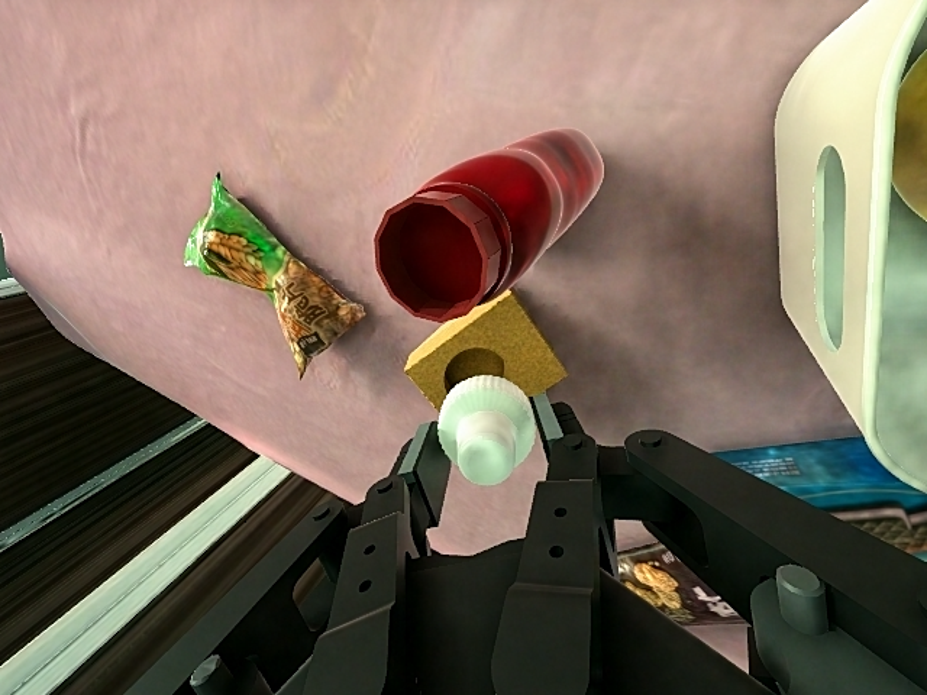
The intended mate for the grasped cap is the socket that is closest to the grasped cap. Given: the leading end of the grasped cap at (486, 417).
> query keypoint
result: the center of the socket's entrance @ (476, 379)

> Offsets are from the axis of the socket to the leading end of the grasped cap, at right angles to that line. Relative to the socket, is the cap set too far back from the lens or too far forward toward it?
Too far forward toward the lens, 7.8 mm.
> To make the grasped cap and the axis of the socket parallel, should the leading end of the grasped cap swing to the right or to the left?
left
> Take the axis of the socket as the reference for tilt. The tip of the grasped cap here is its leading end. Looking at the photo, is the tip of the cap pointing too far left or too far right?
It's pointing too far right.
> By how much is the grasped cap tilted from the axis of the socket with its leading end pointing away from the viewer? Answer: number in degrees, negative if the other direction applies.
2
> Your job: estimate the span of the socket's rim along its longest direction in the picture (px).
66 px
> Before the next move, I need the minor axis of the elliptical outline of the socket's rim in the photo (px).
62 px
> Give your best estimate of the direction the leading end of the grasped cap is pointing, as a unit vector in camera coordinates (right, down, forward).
[0.07, -0.26, 0.96]
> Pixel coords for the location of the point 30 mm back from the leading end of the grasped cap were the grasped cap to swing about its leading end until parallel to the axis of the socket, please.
(495, 457)
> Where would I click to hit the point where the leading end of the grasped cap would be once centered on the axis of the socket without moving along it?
(489, 433)
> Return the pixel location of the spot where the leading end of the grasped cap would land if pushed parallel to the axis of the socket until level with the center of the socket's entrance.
(474, 367)
